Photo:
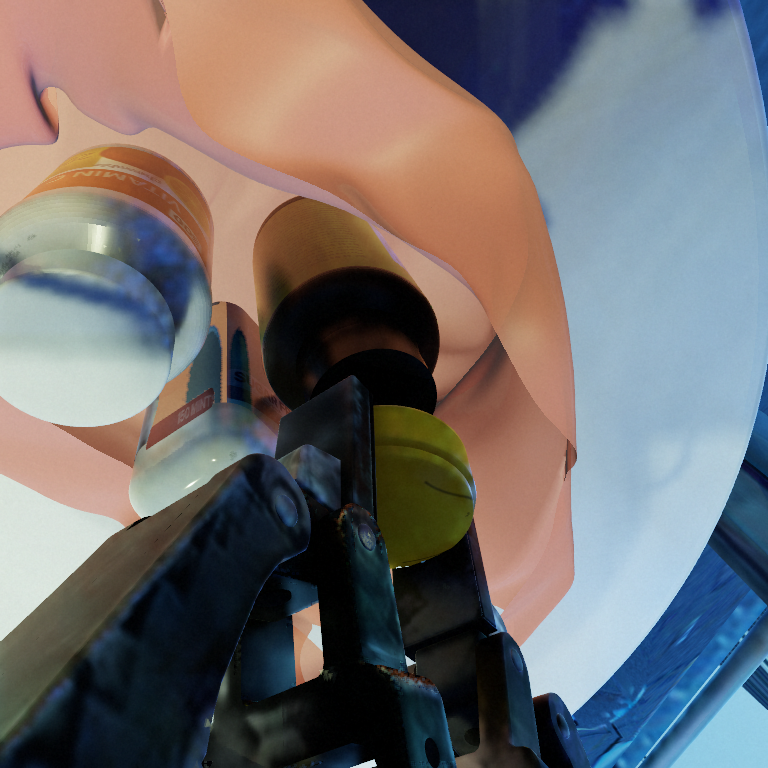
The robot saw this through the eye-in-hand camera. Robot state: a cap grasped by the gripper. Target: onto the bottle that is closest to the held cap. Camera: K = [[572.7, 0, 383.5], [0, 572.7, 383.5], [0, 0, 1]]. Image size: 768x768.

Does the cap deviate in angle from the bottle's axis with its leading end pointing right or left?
Right
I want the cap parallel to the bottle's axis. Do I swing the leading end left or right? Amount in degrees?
12.4° left
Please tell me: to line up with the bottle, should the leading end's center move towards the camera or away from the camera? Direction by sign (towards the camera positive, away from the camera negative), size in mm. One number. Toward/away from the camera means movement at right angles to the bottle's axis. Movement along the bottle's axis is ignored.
11.7
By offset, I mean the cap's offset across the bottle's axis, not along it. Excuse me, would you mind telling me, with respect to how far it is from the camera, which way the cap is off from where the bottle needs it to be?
Too far from the camera
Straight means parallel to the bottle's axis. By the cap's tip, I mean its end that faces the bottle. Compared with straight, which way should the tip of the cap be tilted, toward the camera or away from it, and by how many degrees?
Away from the camera, 2.2°
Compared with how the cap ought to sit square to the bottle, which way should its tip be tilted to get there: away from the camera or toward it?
Away from the camera
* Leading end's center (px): (383, 468)
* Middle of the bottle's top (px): (374, 406)
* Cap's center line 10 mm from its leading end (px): (385, 501)
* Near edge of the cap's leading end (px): (360, 407)
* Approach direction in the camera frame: [-0.23, -0.53, 0.82]
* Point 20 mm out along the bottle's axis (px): (393, 459)
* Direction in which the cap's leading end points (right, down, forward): [-0.03, -0.62, 0.79]
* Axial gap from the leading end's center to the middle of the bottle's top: 9.1 mm
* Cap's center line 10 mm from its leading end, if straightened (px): (393, 497)
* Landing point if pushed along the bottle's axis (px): (375, 445)
